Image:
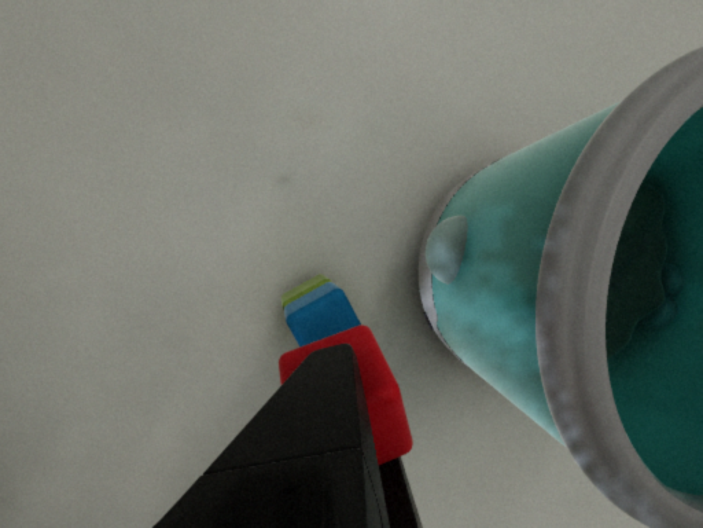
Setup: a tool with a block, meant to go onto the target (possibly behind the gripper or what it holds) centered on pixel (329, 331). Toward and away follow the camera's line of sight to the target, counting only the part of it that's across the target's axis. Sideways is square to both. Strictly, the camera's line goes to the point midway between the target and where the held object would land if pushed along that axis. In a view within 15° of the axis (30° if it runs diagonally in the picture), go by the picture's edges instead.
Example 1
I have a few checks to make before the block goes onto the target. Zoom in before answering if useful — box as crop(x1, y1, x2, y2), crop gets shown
crop(190, 210, 420, 440)
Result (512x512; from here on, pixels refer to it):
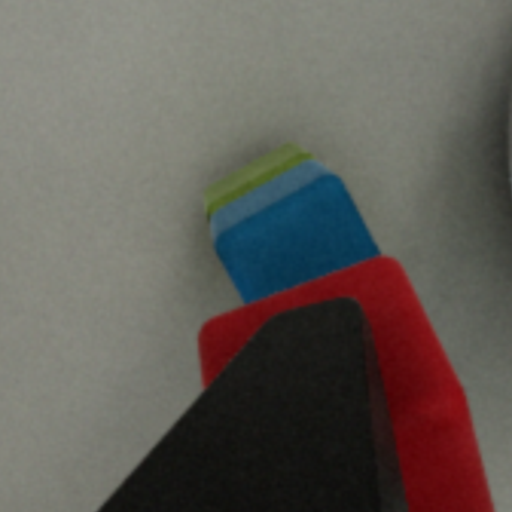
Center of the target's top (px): (309, 269)
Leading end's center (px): (318, 347)
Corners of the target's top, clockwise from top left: (214, 244), (337, 174), (400, 293), (281, 364)
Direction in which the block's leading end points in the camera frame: [-0.25, -0.45, 0.86]
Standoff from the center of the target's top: 38.2 mm
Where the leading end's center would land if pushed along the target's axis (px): (282, 272)
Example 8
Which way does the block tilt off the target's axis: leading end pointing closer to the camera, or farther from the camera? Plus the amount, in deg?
Closer, 21 degrees
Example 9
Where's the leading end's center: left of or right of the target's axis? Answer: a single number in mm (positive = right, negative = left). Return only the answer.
-4.4
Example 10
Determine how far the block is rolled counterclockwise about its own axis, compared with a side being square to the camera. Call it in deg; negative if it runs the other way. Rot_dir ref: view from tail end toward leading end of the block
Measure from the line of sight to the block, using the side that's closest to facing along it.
+3
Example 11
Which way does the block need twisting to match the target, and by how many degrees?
Counterclockwise, 8°
